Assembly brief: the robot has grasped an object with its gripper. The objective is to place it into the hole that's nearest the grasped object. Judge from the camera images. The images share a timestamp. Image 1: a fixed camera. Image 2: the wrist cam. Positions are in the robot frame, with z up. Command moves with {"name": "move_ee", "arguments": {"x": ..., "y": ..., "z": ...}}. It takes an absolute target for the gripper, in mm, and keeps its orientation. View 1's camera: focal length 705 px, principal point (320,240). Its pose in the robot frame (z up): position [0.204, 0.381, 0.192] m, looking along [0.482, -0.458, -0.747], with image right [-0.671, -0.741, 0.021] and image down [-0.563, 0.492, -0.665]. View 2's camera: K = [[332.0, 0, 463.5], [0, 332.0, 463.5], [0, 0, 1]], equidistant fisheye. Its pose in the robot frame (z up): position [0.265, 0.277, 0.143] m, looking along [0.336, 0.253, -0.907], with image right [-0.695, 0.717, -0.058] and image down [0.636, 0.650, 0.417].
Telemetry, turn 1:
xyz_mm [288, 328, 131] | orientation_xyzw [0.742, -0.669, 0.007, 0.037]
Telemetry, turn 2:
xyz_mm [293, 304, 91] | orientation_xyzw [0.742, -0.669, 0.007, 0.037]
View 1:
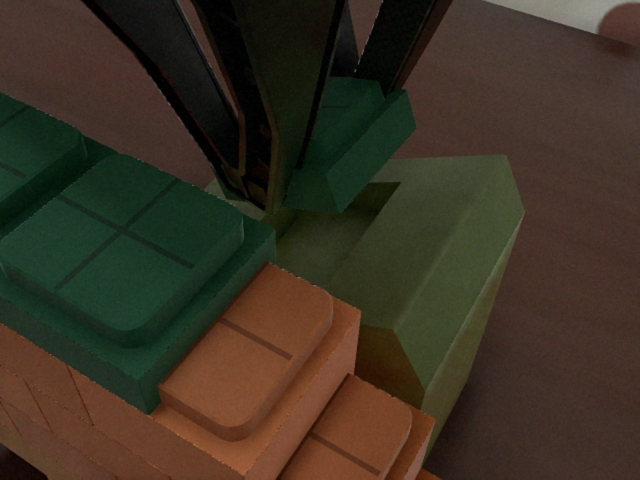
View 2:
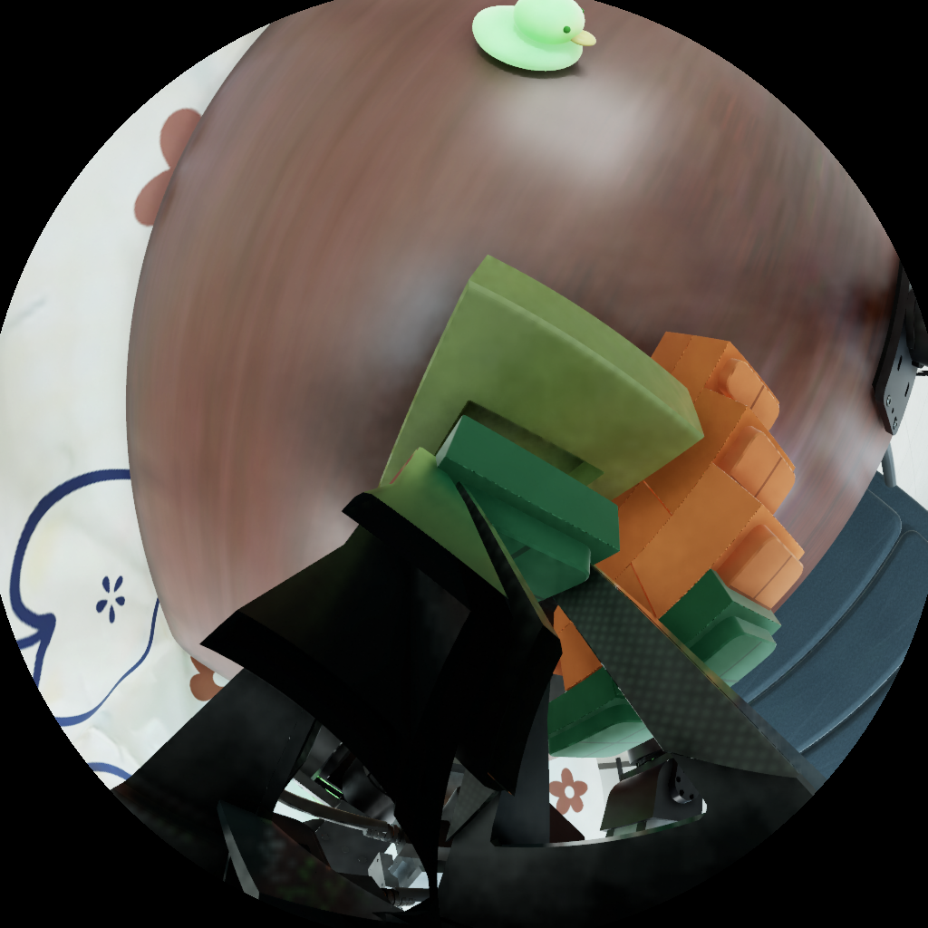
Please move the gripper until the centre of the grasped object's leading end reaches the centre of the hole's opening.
{"name": "move_ee", "arguments": {"x": 294, "y": 307, "z": 72}}
